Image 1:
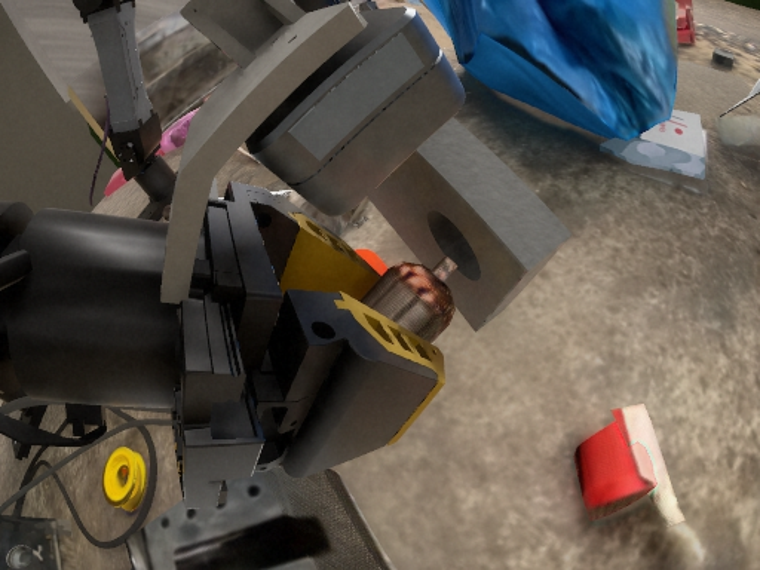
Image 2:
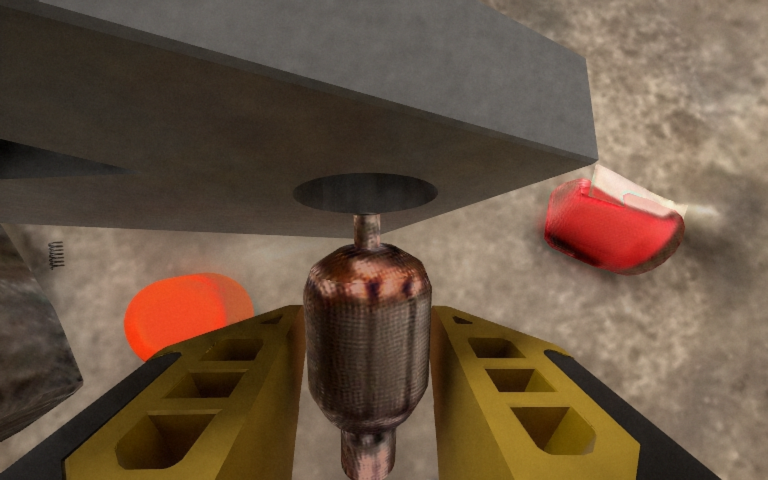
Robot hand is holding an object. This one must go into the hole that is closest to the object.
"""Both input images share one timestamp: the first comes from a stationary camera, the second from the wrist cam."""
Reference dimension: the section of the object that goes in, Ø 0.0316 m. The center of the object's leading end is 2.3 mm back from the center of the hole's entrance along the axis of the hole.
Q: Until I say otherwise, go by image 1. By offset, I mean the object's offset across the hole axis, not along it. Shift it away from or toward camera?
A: Toward
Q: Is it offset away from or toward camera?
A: Away
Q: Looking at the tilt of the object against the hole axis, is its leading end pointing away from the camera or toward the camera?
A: toward
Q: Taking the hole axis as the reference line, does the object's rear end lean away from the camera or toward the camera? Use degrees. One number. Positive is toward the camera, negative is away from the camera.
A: -16
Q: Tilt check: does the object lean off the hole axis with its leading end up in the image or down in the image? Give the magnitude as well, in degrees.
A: 12 deg up
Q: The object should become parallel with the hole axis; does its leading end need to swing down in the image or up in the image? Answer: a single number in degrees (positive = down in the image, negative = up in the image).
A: 12
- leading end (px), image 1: (451, 260)
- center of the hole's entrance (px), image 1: (452, 246)
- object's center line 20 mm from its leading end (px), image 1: (418, 295)
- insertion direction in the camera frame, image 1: [0.82, -0.57, 0.08]
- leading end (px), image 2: (366, 213)
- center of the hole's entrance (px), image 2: (366, 197)
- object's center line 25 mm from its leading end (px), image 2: (367, 303)
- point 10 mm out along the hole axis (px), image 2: (366, 239)
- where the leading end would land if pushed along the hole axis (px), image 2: (366, 205)
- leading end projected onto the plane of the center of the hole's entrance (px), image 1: (456, 257)
